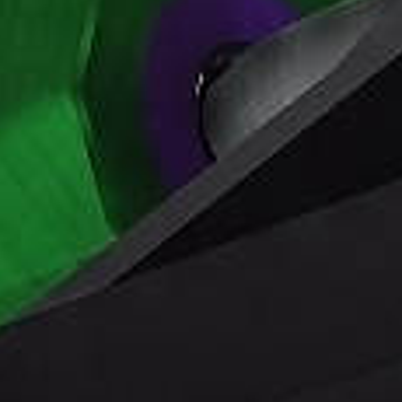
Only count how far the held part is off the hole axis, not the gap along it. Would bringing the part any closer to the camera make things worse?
Yes
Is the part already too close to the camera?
Yes
